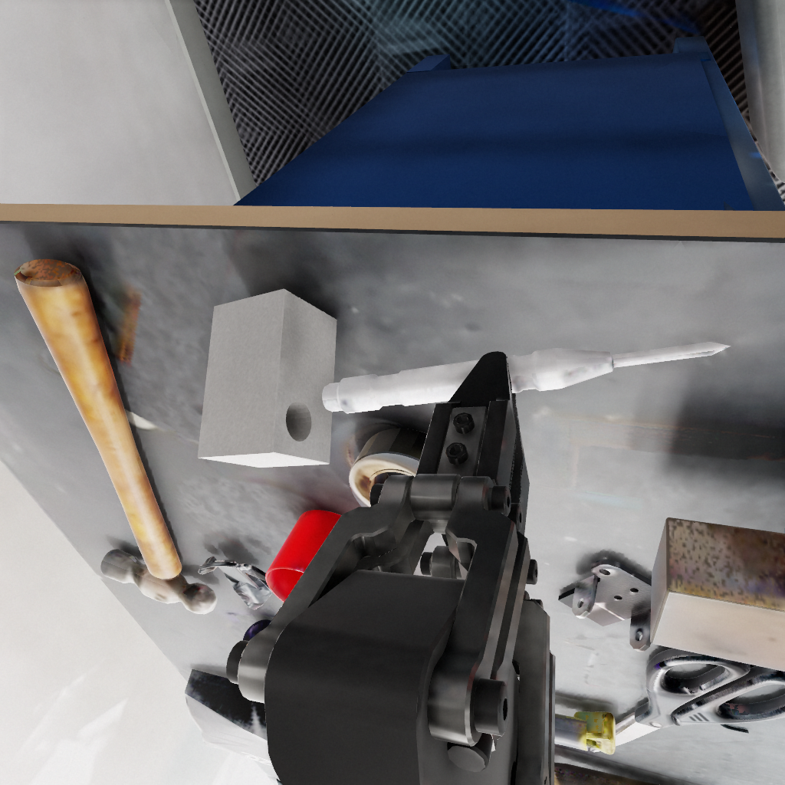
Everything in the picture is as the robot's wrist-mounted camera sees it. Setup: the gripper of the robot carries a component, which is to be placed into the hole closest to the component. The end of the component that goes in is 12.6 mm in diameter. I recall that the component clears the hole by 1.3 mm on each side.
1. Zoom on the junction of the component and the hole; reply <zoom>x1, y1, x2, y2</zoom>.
<zoom>200, 240, 460, 500</zoom>
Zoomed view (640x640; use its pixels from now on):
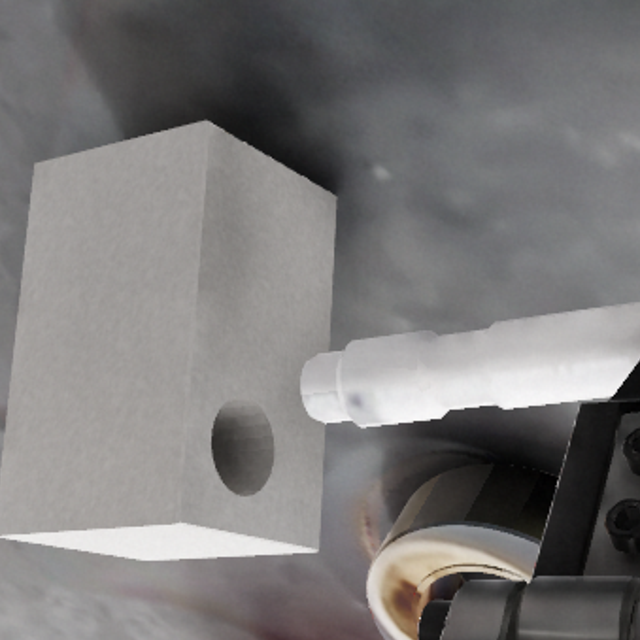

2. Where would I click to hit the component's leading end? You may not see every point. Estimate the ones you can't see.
[312, 390]

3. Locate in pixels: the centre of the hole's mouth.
[243, 446]

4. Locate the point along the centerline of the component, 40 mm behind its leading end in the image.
[574, 355]

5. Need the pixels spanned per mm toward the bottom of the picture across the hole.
6.6

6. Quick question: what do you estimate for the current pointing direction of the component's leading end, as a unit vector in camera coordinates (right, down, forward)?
[-0.94, 0.12, 0.33]

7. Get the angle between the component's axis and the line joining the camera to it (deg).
64°

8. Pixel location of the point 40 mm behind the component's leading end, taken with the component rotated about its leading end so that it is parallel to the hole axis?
[557, 360]

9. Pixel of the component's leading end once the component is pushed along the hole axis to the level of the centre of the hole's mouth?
[235, 399]

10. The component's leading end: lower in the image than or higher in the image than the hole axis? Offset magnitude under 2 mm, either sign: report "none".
Higher

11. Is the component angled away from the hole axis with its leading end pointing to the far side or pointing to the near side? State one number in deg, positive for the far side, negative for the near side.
-10

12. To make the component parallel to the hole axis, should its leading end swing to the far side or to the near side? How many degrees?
Far side, 10°
